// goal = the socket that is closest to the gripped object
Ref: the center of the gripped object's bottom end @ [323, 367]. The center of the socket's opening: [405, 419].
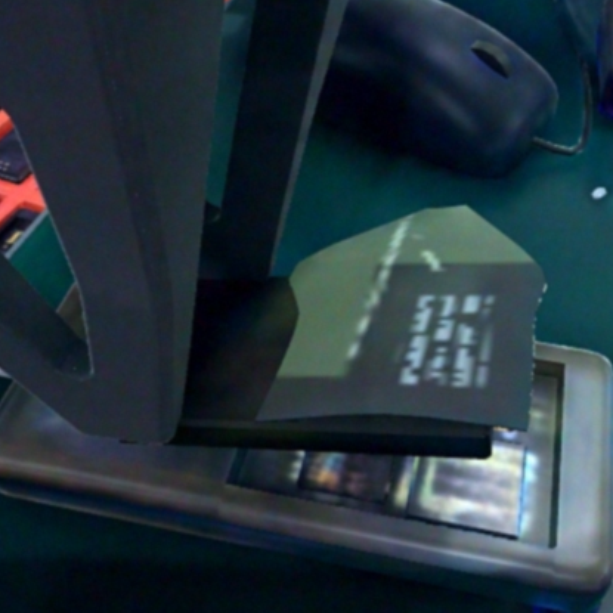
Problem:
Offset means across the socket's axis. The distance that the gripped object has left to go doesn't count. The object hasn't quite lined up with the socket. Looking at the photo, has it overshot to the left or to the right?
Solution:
It has overshot to the left.

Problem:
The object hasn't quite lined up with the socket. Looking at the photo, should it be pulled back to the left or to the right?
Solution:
It should be pulled back to the right.

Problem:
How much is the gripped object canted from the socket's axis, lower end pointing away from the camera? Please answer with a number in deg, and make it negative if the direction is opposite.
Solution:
-14.3

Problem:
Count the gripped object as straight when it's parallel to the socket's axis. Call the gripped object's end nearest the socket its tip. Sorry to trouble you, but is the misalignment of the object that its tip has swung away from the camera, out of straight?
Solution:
No

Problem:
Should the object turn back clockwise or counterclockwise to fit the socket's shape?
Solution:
clockwise

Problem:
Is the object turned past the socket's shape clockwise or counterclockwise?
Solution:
counterclockwise

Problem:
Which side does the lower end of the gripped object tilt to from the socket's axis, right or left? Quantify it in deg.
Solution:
8.6 degrees right

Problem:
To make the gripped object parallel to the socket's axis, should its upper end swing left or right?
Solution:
Right

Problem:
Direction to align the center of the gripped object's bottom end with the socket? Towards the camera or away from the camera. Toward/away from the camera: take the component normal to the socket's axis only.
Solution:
Away

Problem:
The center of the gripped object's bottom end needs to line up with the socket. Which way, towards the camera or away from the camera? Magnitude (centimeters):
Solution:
0.45 cm away

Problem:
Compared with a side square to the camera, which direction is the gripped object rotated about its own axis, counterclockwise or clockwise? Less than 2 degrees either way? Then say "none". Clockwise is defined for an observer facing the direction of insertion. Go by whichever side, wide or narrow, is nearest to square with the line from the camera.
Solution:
Clockwise
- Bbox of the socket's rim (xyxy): [223, 315, 566, 551]
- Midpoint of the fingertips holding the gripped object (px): [185, 354]
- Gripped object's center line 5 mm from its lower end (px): [317, 342]
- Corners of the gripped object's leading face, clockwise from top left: [205, 299], [504, 298], [491, 463], [117, 446]
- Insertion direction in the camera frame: [-0.01, 0.67, 0.75]
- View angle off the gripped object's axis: 49.2 degrees
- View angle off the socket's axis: 29.8 degrees
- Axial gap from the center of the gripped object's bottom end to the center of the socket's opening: 2.40 cm
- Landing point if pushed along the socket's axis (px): [330, 443]
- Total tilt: 16.6 degrees
